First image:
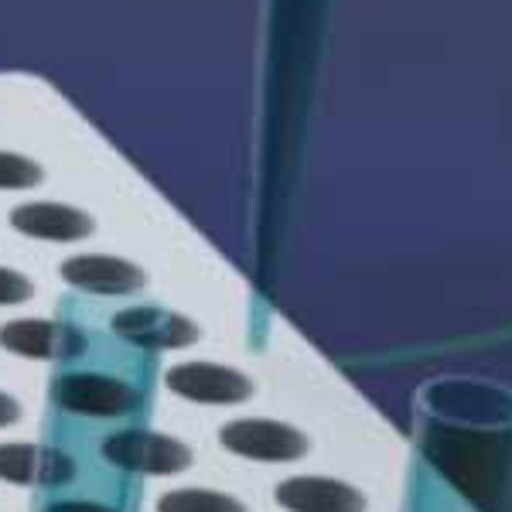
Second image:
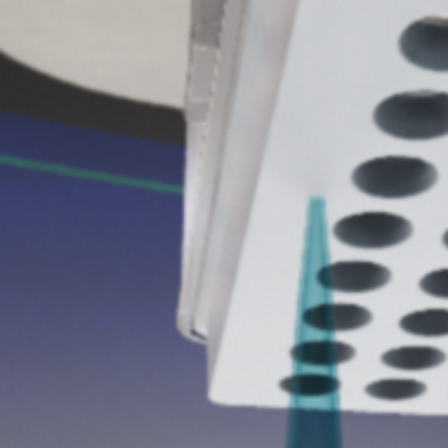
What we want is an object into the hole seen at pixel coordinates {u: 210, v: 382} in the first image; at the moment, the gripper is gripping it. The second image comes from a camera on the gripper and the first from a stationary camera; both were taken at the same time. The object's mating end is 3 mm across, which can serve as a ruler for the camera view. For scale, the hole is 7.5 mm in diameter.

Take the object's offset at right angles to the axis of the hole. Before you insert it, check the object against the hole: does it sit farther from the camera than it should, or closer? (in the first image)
Farther
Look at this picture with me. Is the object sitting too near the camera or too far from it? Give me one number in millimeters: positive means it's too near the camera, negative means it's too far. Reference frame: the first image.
-6.9 mm
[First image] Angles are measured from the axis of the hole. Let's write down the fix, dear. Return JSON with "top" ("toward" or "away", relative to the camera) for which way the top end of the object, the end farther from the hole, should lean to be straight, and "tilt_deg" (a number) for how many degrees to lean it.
{"top": "toward", "tilt_deg": 2.1}
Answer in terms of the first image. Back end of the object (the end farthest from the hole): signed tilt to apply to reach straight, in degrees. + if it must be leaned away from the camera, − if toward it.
-2.1°
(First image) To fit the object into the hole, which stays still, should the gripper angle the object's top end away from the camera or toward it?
Angle the top end 2.1 degrees toward the camera.
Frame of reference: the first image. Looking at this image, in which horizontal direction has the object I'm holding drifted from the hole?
To the right.
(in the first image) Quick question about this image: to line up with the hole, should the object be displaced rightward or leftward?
It should be displaced leftward.
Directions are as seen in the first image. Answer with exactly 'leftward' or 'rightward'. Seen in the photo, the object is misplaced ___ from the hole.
rightward
